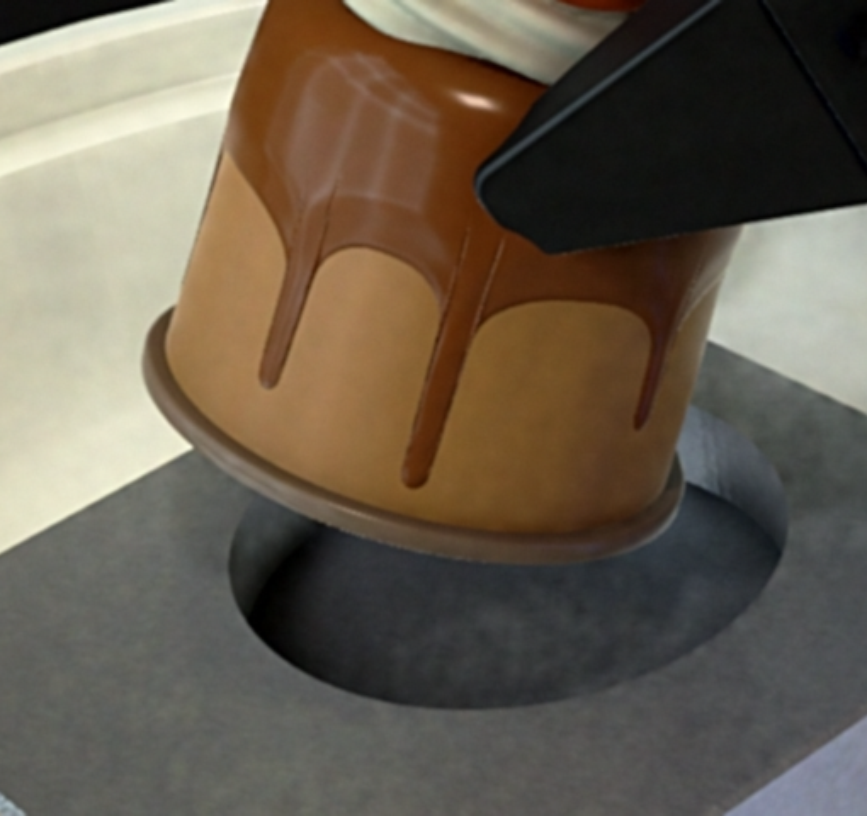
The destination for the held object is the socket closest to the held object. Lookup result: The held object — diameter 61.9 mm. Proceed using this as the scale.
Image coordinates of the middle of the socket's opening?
(504, 531)
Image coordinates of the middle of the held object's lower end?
(409, 428)
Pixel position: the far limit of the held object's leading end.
(384, 314)
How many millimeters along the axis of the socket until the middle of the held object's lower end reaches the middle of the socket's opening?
14.1 mm
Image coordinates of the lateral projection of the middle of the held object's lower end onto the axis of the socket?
(490, 428)
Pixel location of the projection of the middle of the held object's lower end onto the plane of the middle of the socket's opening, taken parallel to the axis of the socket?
(425, 530)
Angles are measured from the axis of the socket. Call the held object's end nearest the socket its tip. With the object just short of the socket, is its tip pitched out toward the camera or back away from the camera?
Out toward the camera
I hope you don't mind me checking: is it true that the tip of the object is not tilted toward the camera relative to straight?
No
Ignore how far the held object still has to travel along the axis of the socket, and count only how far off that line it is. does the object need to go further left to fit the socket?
no
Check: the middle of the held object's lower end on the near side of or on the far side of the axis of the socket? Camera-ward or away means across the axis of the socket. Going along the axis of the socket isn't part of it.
Far side
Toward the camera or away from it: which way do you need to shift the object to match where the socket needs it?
Toward
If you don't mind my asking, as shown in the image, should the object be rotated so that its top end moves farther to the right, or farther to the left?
Its top end should move 22.5° farther to the left.
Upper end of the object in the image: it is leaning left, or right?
right
